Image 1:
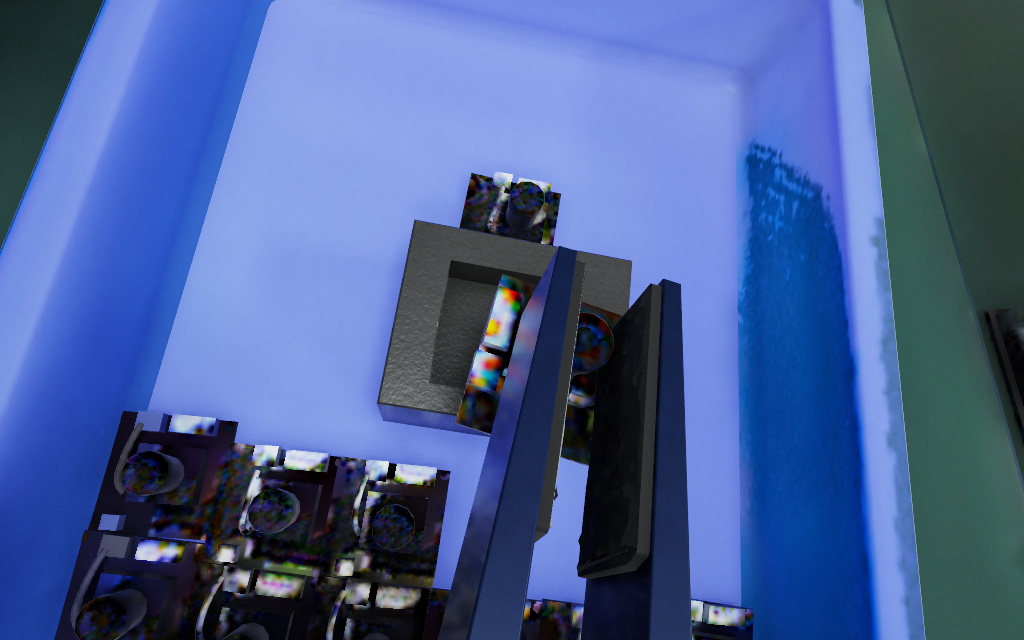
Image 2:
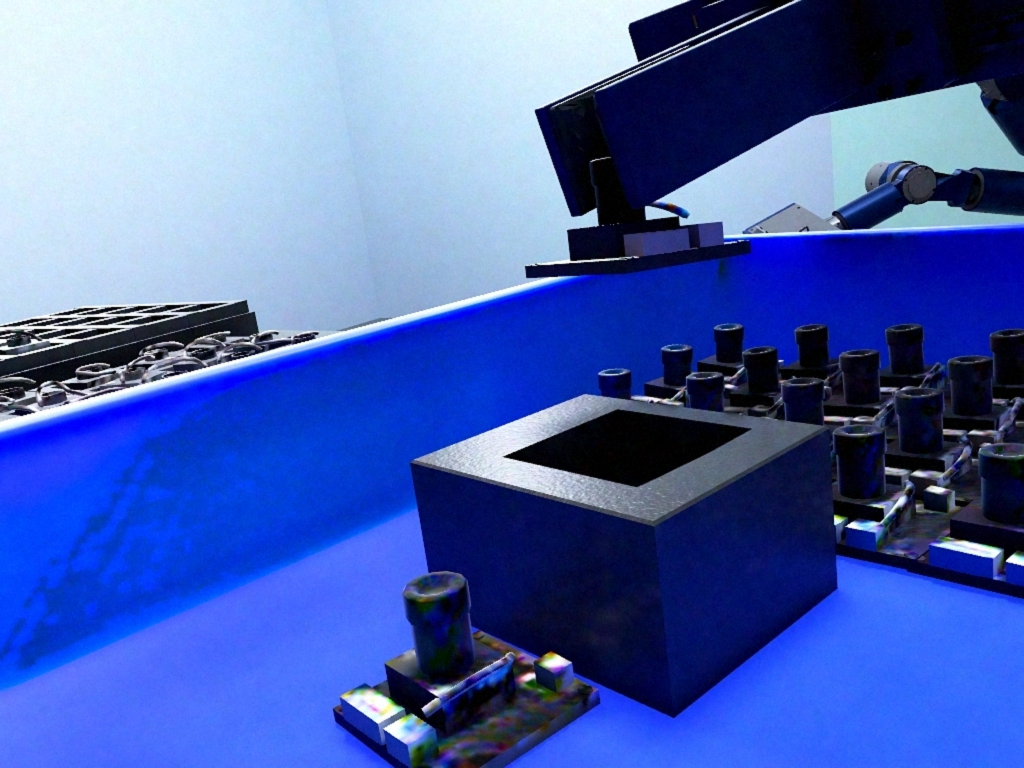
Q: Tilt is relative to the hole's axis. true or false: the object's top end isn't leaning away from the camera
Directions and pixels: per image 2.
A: false
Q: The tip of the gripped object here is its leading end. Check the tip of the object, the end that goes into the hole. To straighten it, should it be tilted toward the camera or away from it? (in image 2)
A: Away from it
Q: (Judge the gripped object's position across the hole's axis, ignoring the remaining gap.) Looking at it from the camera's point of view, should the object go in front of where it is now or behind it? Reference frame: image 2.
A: front
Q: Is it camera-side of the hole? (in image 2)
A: No.
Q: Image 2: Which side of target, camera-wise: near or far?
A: Far.
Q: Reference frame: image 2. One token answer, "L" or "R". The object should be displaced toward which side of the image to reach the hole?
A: L
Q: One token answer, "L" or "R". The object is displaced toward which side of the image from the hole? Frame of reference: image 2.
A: R
